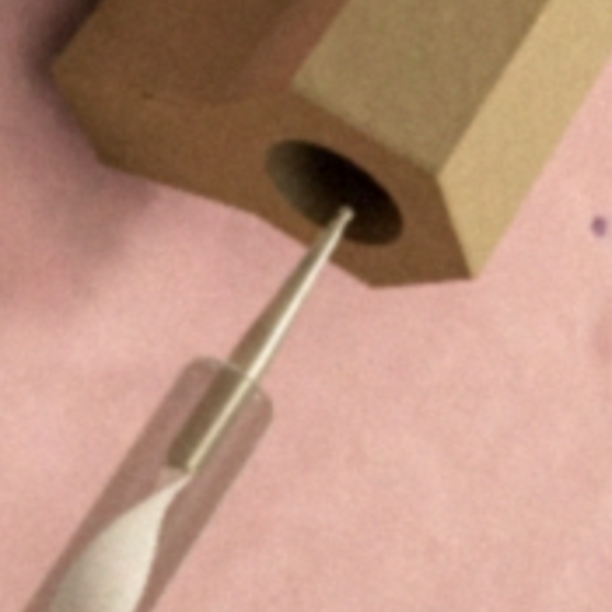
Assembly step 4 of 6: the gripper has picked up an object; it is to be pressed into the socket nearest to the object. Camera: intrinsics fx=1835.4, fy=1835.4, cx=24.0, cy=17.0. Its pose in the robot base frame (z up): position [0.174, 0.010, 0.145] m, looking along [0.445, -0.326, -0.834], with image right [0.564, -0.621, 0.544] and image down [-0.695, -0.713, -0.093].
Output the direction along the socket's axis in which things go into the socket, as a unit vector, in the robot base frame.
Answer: [1.00, 0.00, 0.00]

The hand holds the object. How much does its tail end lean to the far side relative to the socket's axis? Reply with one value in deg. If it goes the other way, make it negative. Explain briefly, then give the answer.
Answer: Leading end at x=348, y=208
30 mm back along its center line: x=138, y=531
If it were straight, that would be at x=142, y=521
The difference has a component of 11.9 px to the far side
At about 3.94 px/mm, that's 11.9 / 3.94 = 3.0 mm
Its tail end leans asin(3.0 / 30) = 6° that way, so its leading end points to the near side
Answer: +6

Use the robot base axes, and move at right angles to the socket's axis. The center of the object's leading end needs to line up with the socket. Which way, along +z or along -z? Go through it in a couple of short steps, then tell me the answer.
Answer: Move right ≈ -1.6 mm, along [0.00, -0.83, 0.56]
Move to the far side ≈ 8.8 mm, along [0.00, -0.56, -0.83]
z: -1.6 × 0.56 + 8.8 × -0.83 = -8.2 mm
Answer: -z

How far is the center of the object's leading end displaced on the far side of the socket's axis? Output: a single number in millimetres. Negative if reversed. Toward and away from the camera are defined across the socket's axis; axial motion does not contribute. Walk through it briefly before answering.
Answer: Leading end at x=348, y=208, socket at x=333, y=193
Gap along the axis ≈ 4.9 mm
Pushed straight in, it lands at x=378, y=161
Its miss has a component of 51.7 px to the near side
Scale that way ≈ 5.85 px/mm
Offset = 51.7 / 5.85 = 8.8 mm
Answer: -8.8

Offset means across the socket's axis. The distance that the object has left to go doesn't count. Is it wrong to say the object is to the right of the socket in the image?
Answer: No

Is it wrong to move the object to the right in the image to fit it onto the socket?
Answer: Yes
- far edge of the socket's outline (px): x=314, y=223
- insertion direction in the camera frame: [0.56, -0.70, 0.45]
